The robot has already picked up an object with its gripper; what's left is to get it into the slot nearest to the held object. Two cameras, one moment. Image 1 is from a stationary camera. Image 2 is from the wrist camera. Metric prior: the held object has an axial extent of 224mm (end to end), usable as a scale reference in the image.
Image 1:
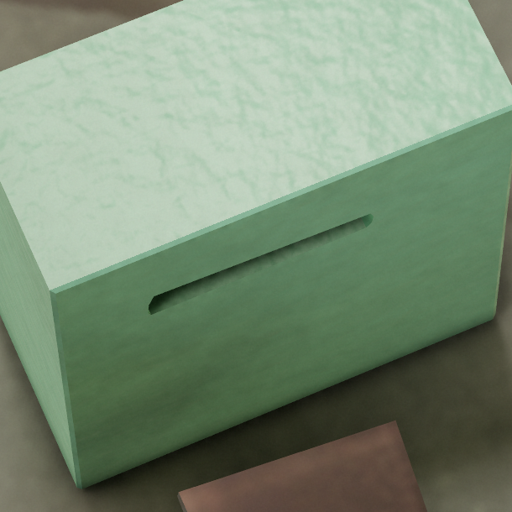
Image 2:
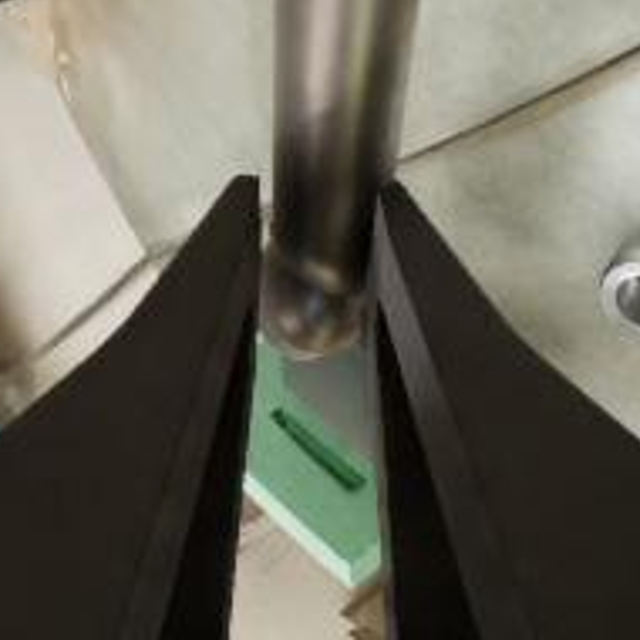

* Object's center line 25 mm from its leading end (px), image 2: [335, 370]
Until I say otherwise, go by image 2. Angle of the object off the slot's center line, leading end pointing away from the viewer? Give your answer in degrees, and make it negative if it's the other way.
1
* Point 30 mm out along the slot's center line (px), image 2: [303, 398]
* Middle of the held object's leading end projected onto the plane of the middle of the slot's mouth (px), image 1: [205, 284]
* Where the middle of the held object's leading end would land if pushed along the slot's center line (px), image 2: [336, 469]
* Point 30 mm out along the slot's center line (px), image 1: [351, 451]
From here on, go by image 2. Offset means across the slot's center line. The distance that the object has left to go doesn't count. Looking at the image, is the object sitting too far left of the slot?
No
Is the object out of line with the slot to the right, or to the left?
right
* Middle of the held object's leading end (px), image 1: [286, 457]
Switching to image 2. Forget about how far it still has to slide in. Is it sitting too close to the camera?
Yes
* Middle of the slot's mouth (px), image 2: [314, 450]
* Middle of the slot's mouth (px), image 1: [261, 261]
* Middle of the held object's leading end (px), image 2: [330, 425]
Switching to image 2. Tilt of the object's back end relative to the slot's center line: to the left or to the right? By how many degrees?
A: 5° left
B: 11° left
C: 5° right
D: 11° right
C
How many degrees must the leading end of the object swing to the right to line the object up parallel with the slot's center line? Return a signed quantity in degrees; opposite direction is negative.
5
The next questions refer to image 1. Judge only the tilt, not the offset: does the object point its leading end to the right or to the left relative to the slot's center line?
Right
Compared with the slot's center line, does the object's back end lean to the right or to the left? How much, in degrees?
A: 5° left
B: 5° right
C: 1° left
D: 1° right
A
